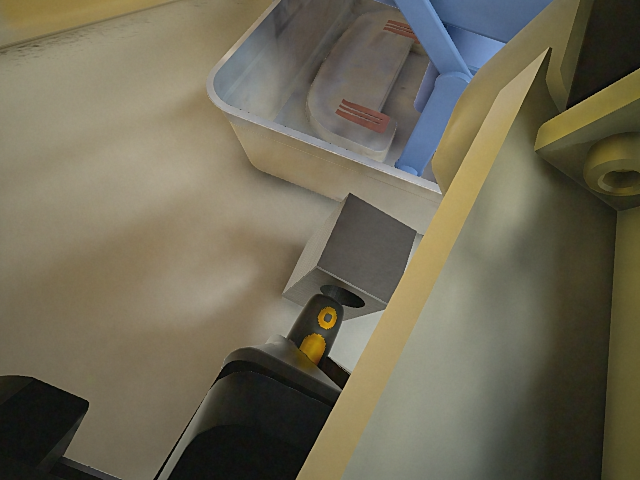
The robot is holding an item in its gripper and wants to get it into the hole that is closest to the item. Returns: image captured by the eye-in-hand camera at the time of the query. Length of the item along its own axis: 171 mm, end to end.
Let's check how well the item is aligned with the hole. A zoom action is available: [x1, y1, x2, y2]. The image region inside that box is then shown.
[270, 260, 390, 380]
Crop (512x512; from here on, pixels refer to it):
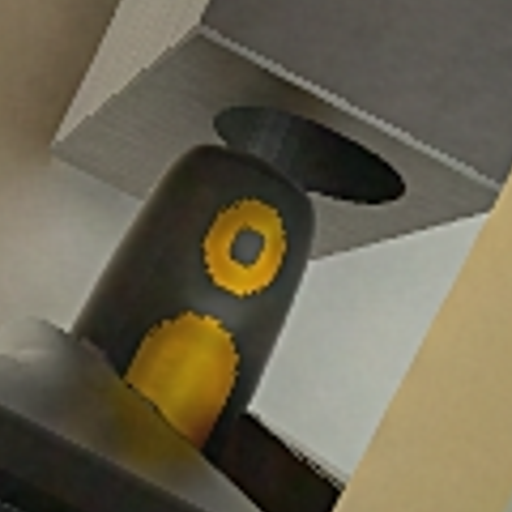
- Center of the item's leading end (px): [262, 160]
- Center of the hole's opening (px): [307, 156]
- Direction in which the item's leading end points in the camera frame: [0.46, -0.87, 0.20]
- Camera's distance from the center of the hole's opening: 12.9 cm
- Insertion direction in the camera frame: [0.38, -0.82, 0.43]
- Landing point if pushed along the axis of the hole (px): [269, 142]

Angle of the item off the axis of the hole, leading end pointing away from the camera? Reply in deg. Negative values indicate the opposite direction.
-14

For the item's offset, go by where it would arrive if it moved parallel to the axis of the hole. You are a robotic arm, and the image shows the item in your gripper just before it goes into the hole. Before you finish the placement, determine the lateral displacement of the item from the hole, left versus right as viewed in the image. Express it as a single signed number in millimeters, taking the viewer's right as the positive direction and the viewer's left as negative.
-3.7 mm

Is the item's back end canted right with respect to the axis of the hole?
No

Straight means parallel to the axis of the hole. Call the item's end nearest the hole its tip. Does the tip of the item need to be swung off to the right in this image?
No.
